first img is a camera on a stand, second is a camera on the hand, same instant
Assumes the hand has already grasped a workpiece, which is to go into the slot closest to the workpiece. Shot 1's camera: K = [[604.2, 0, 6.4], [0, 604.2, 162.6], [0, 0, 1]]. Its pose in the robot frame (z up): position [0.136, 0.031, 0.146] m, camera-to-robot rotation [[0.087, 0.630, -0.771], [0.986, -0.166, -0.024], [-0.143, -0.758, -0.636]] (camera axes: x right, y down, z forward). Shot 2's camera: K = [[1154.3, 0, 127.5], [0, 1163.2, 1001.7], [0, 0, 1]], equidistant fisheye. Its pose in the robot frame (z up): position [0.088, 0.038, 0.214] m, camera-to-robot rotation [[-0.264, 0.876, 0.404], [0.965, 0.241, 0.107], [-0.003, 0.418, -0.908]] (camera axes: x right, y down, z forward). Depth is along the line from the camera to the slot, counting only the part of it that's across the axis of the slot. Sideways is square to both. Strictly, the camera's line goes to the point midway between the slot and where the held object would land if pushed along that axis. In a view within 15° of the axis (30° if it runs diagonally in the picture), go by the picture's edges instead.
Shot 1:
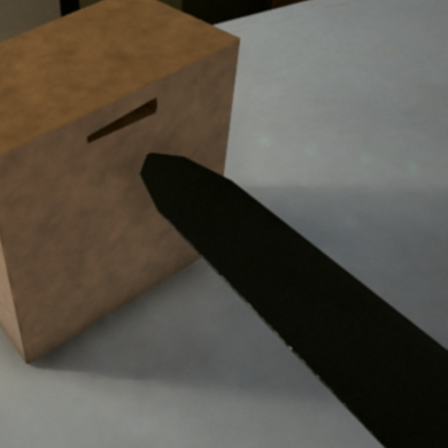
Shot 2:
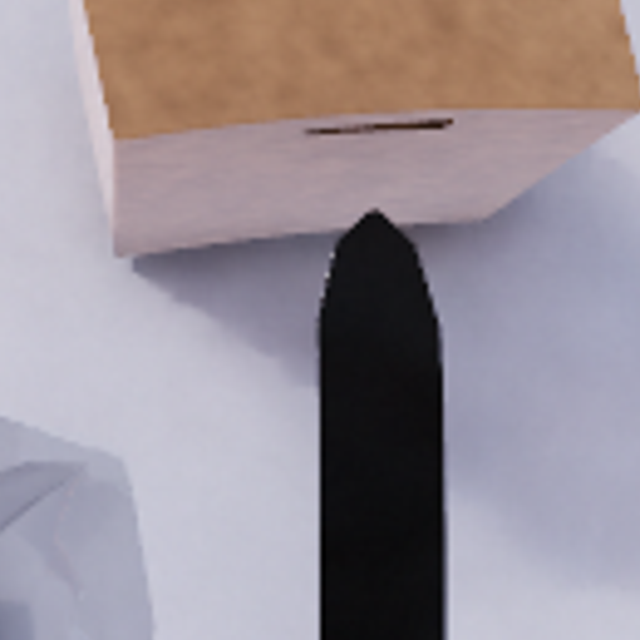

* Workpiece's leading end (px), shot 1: [149, 153]
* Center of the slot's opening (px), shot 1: [122, 123]
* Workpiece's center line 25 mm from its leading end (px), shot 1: [226, 225]
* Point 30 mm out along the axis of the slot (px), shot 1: [227, 197]
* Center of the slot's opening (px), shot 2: [376, 129]
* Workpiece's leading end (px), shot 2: [375, 209]
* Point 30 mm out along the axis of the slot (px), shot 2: [418, 347]
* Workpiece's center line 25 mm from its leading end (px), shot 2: [380, 394]
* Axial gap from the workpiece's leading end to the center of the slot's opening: 11 mm
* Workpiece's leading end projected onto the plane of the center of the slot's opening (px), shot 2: [358, 130]
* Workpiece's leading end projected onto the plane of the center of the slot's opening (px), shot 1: [114, 128]
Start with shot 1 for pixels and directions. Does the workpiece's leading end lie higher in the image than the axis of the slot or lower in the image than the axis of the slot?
Lower
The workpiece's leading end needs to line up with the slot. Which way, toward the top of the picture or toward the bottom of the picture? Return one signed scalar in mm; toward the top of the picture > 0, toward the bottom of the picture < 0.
2
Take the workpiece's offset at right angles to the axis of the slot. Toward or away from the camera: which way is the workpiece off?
Toward the camera
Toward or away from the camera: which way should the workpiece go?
Away from the camera
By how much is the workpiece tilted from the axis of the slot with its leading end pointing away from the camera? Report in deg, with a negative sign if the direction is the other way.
9
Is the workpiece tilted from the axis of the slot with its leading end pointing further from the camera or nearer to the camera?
Further
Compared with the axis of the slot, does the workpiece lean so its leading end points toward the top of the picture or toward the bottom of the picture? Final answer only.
Up
